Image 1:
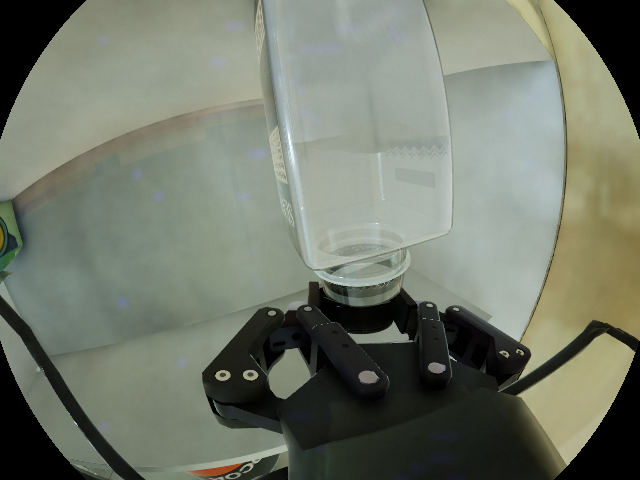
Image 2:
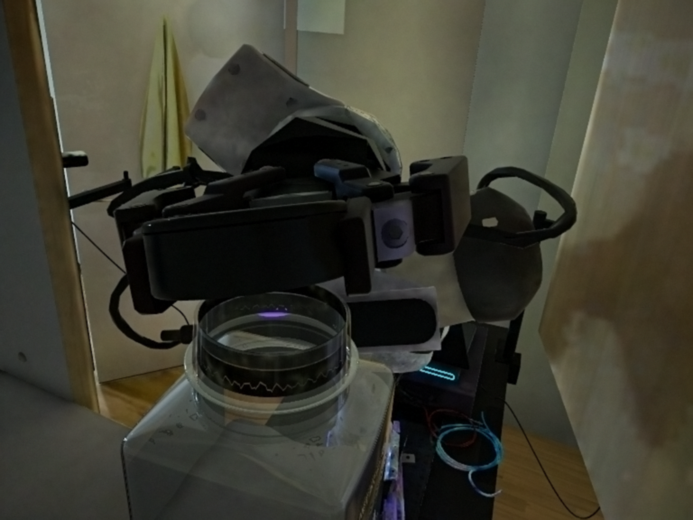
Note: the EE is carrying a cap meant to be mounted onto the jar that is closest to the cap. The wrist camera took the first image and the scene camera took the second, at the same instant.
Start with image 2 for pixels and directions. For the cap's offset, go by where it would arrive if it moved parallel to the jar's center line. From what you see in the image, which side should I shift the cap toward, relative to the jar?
The right

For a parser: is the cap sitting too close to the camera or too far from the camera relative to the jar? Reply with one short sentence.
It is too close to the camera.

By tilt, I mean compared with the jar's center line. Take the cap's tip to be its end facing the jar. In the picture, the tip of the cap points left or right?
right

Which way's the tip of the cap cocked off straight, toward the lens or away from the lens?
Toward
